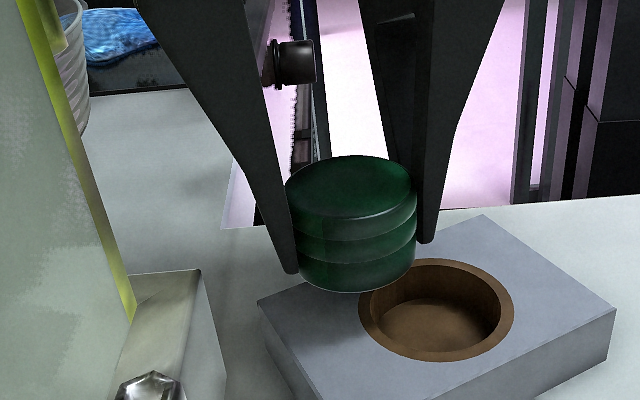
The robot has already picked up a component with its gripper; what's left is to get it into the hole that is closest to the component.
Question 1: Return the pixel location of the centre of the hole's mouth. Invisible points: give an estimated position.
[434, 304]
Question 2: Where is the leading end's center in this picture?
[353, 253]
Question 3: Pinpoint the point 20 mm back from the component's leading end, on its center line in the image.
[348, 191]
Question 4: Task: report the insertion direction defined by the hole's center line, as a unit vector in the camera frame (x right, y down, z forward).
[0.09, 0.85, 0.52]
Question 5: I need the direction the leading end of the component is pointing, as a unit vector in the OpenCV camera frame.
[0.09, 0.85, 0.52]
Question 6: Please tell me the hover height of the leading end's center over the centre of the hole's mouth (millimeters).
14.3 mm
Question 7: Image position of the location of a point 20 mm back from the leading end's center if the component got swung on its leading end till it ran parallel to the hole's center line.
[348, 192]
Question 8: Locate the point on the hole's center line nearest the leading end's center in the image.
[434, 264]
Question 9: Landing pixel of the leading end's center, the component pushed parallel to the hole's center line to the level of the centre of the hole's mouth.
[356, 293]
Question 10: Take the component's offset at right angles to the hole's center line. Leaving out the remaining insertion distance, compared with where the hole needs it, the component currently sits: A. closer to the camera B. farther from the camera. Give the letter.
B
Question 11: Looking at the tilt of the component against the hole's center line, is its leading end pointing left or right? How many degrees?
0°
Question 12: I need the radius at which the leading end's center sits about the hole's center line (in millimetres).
22.4 mm
